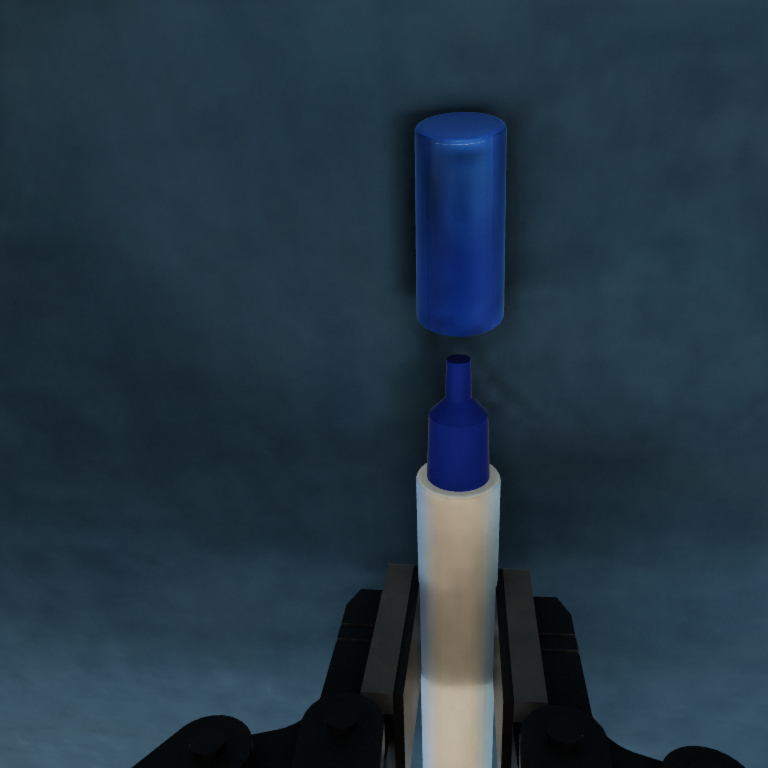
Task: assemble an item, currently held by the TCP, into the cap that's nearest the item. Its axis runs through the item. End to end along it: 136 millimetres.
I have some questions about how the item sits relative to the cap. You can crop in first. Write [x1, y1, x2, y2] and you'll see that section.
[320, 220, 600, 500]
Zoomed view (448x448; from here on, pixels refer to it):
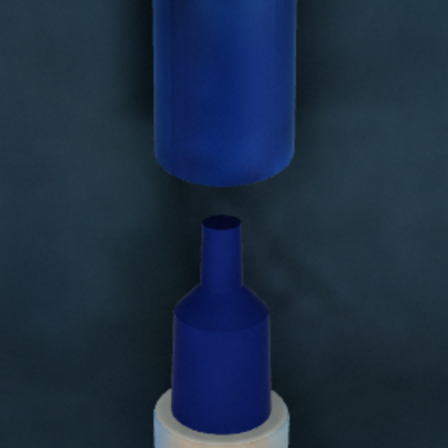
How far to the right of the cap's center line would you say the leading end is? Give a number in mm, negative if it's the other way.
-0.2
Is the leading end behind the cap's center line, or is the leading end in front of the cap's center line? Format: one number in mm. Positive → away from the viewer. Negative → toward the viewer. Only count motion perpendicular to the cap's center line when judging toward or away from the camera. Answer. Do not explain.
-4.1
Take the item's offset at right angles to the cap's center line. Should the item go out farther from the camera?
Yes
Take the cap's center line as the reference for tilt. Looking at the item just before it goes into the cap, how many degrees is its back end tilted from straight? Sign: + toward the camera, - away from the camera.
+11°
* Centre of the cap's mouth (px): (223, 150)
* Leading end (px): (221, 222)
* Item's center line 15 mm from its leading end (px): (221, 351)
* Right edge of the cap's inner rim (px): (289, 149)
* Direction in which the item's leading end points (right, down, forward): [-0.04, -0.91, -0.41]
